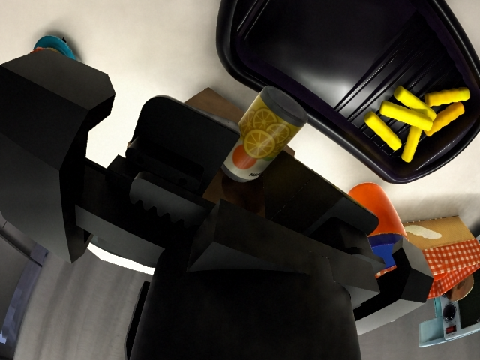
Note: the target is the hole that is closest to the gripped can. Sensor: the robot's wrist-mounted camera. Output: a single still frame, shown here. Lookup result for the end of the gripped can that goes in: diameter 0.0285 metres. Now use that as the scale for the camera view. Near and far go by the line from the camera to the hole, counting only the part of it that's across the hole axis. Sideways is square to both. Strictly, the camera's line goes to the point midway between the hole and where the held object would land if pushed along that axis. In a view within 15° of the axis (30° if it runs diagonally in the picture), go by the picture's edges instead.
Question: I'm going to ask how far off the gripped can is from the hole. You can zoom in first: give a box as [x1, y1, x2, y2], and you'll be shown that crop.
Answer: [120, 50, 310, 240]
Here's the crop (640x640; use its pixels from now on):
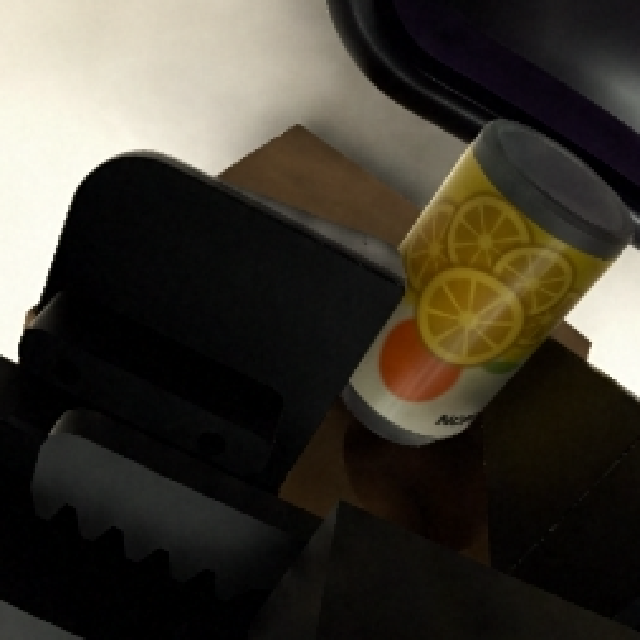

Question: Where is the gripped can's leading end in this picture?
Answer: (391, 395)

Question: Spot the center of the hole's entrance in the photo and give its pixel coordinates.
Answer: (423, 471)

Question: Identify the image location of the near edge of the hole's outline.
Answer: (379, 524)

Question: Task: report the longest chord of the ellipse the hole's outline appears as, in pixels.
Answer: 178

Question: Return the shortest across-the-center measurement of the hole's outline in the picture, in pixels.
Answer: 127

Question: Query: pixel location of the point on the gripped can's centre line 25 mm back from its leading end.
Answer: (465, 301)

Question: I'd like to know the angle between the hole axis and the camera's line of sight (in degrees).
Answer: 45

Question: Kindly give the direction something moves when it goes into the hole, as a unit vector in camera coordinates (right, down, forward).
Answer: [-0.48, 0.53, 0.70]

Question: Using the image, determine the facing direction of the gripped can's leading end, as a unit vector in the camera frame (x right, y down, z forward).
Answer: [-0.50, 0.59, 0.63]

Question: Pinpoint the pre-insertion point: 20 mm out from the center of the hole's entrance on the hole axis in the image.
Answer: (481, 413)

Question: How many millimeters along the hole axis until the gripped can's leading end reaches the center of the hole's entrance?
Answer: 7 mm

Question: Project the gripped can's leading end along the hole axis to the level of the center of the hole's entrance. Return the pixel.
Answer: (373, 417)

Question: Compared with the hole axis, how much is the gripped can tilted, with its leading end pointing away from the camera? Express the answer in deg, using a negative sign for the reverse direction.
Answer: -5

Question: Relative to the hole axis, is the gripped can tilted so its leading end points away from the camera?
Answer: no

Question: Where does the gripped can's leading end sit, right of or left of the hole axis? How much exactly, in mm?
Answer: 14 mm left

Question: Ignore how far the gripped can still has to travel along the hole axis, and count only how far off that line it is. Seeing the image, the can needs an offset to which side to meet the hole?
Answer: The right

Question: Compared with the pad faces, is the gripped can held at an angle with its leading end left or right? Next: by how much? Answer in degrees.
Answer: 1 degree left

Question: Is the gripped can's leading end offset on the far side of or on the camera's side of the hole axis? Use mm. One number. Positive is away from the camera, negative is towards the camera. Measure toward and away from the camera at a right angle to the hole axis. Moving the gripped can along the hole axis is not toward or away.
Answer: +2
